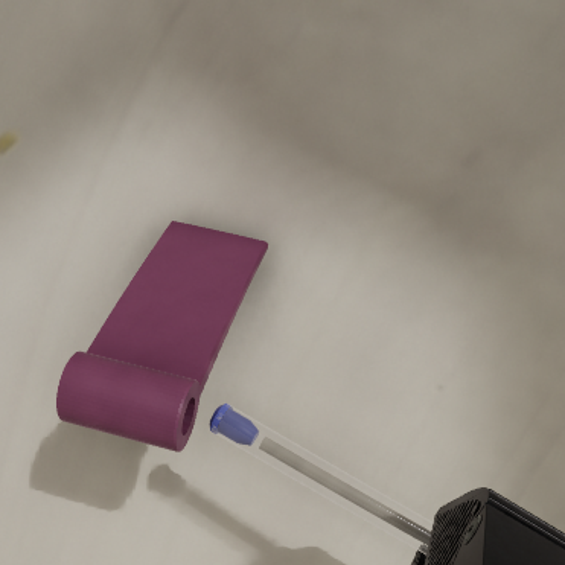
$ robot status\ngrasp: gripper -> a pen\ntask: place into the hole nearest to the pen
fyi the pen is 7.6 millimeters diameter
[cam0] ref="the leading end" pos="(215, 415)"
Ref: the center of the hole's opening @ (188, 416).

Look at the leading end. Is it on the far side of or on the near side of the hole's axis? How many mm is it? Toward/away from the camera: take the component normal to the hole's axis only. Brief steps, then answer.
Leading end at (215, 415), hole at (188, 416)
Gap along the axis ≈ 4.6 mm
Pushed straight in, it lands at (197, 410)
Its miss has a component of 6.8 px to the far side
Scale that way ≈ 0.94 px/mm
Offset = 6.8 / 0.94 = 7.2 mm
=> far side, 7.2 mm

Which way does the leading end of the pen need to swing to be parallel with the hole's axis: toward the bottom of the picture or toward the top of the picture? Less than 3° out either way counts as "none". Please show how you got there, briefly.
Leading end at (215, 415)
50 mm back along its center line: (400, 522)
If it were straight, that would be at (421, 468)
The difference has a component of 56.6 px toward the bottom of the picture
At about 4.29 px/mm, that's 56.6 / 4.29 = 13.2 mm
Its back end leans asin(13.2 / 50) = 15° that way, so its leading end points toward the top of the picture
=> down

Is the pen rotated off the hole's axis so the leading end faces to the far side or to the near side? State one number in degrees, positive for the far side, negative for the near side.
2

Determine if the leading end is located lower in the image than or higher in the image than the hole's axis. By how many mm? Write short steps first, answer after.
Leading end at (215, 415), hole at (188, 416)
Gap along the axis ≈ 4.6 mm
Pushed straight in, it lands at (197, 410)
Its miss has a component of 7.9 px toward the top of the picture
Scale that way ≈ 4.38 px/mm
Offset = 7.9 / 4.38 = 1.8 mm
=> higher, 1.8 mm
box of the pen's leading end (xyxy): [206, 401, 223, 429]
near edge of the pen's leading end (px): (211, 414)
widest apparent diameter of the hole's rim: 40 px
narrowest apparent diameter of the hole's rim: 9 px
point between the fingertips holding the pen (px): (474, 559)
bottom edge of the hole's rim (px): (183, 435)
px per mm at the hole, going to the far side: 1.0
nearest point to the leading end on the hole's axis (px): (207, 421)
